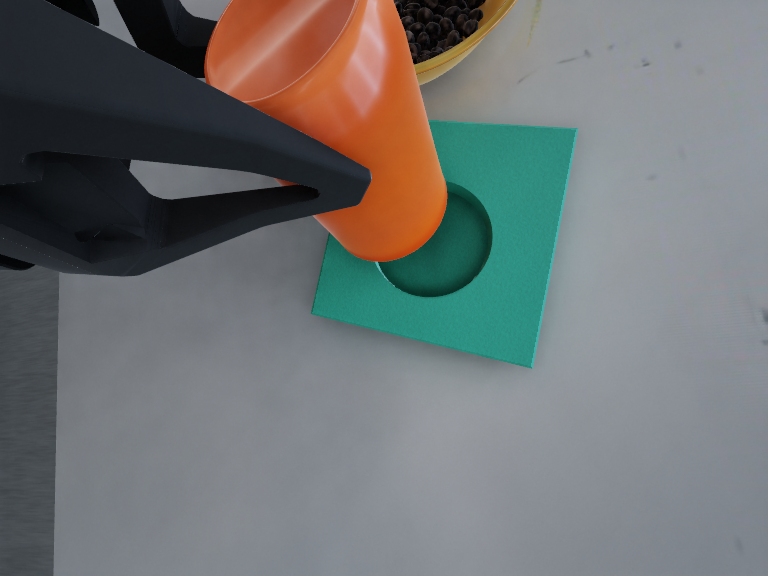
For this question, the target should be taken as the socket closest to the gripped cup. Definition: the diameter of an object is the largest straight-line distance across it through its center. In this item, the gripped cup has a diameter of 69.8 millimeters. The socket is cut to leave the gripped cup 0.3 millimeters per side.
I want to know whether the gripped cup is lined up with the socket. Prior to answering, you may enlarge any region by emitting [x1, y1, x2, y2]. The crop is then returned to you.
[150, 0, 540, 390]
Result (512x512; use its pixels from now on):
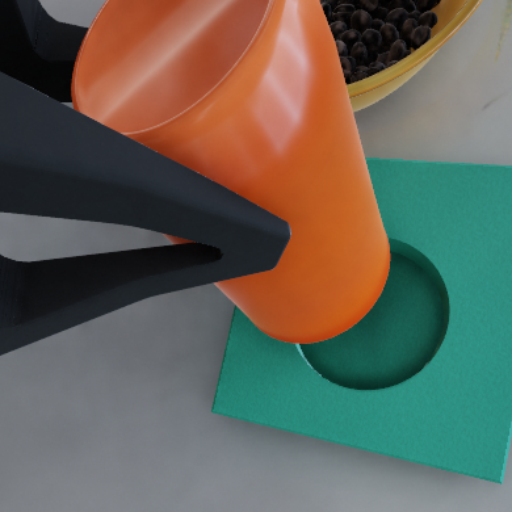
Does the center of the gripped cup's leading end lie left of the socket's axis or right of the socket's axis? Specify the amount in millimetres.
19.5 mm left
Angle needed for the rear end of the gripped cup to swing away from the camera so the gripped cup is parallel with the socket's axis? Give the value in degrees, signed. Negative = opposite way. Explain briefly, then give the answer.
Bottom at (309, 268)
50 mm back along its center line: (257, 181)
If it were straight, that would be at (277, 194)
The difference has a component of 21.1 px away from the camera
At about 3.17 px/mm, that's 21.1 / 3.17 = 6.7 mm
Its rear end leans asin(6.7 / 50) = 8° that way, so its bottom points toward the camera
Answer: -8
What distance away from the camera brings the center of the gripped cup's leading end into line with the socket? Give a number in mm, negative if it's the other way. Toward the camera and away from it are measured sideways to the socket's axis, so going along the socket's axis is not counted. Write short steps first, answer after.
Bottom at (309, 268), socket at (366, 312)
Gap along the axis ≈ 8.0 mm
Pushed straight in, it lands at (312, 275)
Its miss has a component of 50.4 px away from the camera
Scale that way ≈ 2.09 px/mm
Offset = 50.4 / 2.09 = 24.1 mm
Answer: -24.1
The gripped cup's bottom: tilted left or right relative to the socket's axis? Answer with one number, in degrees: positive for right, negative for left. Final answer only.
6
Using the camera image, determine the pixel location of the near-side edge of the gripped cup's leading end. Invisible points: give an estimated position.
(325, 340)
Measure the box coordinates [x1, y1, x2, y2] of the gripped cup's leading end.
[239, 197, 390, 344]
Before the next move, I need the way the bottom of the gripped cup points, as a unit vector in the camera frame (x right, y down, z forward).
[0.31, 0.18, 0.93]
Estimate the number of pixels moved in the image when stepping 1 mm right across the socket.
2.3
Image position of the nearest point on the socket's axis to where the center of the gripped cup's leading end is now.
(366, 306)
